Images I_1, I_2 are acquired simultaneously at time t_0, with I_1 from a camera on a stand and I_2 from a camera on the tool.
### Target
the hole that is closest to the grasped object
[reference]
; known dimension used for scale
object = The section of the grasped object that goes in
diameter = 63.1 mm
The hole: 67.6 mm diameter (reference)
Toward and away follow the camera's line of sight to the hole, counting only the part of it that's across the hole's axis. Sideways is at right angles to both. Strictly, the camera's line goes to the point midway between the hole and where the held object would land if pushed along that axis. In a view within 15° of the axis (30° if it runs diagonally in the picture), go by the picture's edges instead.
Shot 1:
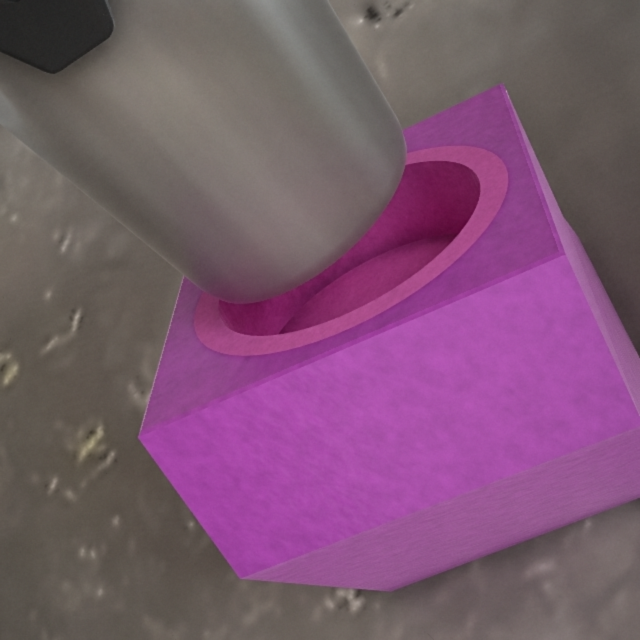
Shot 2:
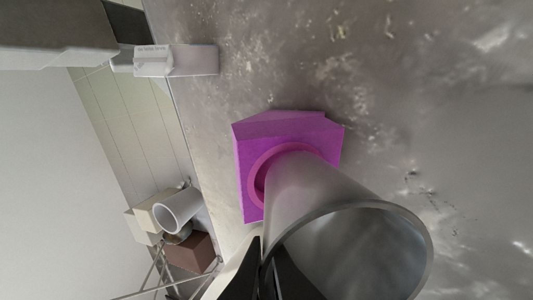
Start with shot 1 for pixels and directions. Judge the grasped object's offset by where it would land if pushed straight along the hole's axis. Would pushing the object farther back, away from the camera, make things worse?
Yes
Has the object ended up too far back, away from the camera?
Yes
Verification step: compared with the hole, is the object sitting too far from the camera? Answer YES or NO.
YES
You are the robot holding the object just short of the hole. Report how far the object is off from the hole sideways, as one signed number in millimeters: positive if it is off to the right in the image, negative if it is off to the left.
-4.7 mm
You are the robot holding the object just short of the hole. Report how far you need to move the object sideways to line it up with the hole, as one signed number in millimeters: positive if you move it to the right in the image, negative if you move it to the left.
+4.7 mm
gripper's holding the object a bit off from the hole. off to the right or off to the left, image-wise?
to the left
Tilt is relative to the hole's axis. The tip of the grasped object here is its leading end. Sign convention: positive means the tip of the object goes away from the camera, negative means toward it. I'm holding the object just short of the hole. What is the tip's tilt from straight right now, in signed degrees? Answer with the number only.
8
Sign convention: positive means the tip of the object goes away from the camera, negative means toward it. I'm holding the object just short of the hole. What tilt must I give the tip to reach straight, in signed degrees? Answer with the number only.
-8
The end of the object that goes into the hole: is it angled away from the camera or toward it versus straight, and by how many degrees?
Away from the camera, 8°
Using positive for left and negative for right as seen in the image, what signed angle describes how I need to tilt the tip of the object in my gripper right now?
10°
